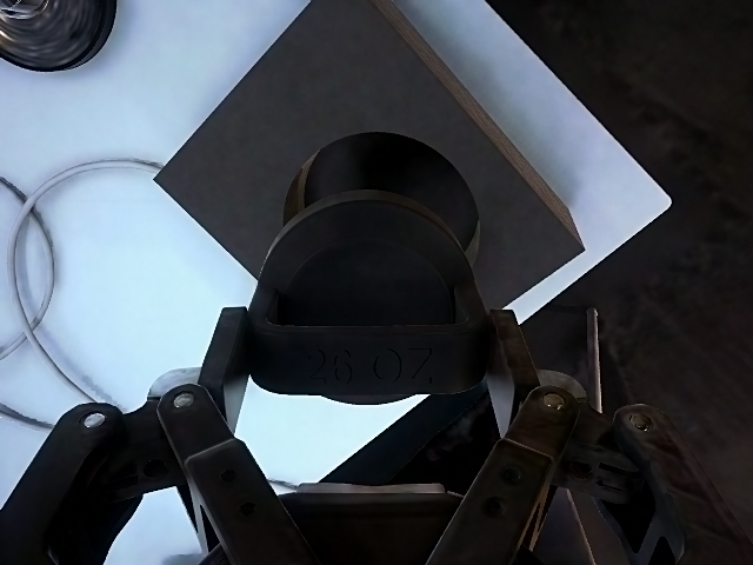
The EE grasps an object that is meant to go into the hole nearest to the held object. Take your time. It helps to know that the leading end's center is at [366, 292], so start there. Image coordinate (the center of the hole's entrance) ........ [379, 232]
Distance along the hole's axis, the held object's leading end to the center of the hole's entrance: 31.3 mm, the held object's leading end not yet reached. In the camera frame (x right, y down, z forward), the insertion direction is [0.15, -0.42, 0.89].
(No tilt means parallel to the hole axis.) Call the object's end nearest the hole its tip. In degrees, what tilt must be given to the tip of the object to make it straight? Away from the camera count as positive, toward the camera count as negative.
-8°

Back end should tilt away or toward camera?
away

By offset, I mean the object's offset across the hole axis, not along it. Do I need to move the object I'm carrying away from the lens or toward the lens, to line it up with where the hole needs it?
I need to move it toward the lens.

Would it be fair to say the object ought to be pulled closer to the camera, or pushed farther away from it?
pulled

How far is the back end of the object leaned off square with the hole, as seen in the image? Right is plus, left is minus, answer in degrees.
8°

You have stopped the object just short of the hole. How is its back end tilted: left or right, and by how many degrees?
Right, 8°

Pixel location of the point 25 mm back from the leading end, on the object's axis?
[367, 320]

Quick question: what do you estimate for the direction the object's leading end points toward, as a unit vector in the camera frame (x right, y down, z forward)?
[-0.02, -0.35, 0.94]

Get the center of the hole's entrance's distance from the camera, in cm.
24.6 cm

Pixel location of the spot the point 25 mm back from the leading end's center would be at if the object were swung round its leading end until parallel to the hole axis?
[354, 326]

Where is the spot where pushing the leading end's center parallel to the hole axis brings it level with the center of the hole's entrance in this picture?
[379, 259]
